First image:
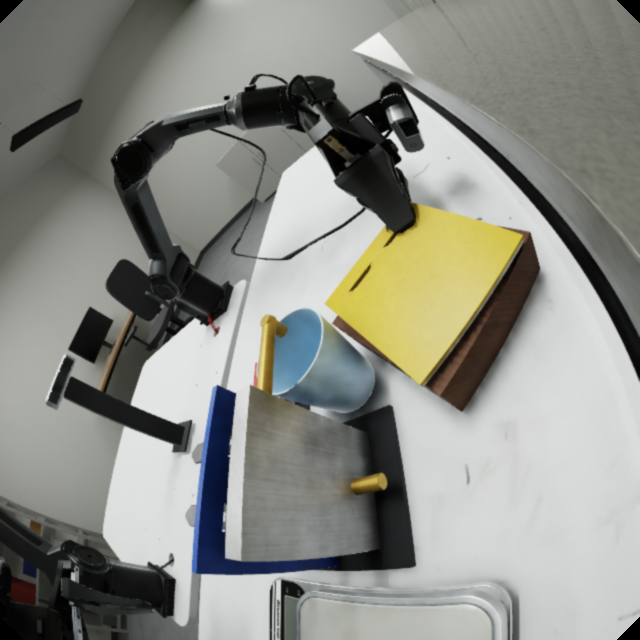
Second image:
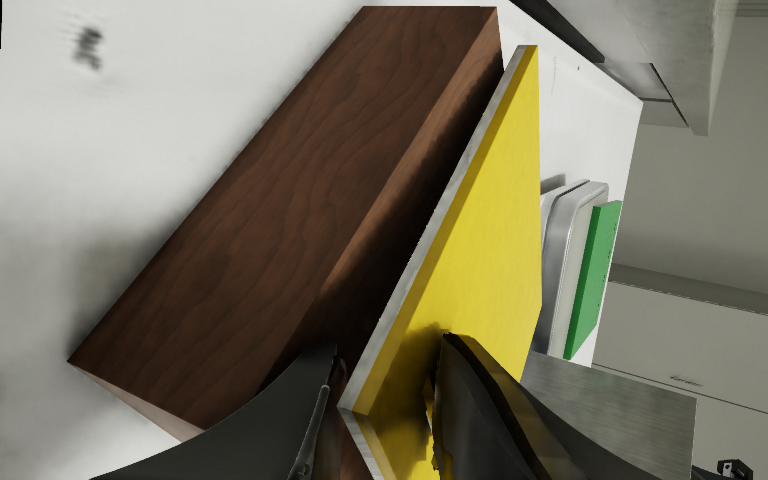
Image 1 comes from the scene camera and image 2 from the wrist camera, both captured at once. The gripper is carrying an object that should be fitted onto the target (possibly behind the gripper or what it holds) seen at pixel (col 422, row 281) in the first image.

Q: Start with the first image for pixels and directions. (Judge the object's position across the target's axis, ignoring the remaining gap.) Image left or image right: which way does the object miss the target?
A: Image left
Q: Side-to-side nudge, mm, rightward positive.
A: 1 mm
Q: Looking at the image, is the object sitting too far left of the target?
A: Yes
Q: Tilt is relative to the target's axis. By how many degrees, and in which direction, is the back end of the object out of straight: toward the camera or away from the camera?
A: 4°, toward the camera
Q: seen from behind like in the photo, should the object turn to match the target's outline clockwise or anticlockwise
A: anticlockwise
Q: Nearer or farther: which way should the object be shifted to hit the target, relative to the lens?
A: Farther
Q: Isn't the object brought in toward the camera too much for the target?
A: Yes
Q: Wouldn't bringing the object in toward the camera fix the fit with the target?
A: No
